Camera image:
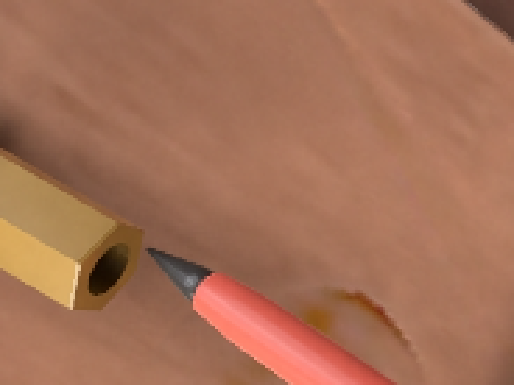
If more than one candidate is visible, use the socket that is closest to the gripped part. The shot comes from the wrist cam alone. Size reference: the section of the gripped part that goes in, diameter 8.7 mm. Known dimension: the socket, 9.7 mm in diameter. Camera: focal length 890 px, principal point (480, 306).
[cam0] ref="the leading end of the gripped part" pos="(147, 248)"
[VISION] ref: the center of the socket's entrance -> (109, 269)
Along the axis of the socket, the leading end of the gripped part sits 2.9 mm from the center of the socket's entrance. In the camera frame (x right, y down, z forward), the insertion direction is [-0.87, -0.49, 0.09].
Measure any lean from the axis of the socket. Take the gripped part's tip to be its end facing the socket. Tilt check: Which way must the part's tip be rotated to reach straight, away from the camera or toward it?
The tip must be rotated 10° toward the camera.

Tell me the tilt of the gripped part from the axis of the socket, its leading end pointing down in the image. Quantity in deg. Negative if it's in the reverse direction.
-4

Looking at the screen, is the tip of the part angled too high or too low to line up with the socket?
Too high

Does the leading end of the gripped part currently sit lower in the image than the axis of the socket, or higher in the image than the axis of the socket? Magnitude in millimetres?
Higher, 5.9 mm
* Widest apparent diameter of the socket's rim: 62 px
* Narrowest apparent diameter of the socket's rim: 28 px
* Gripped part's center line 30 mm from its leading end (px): (286, 344)
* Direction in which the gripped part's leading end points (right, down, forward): [-0.82, -0.51, 0.27]
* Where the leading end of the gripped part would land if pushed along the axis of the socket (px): (132, 240)
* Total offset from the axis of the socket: 6.0 mm
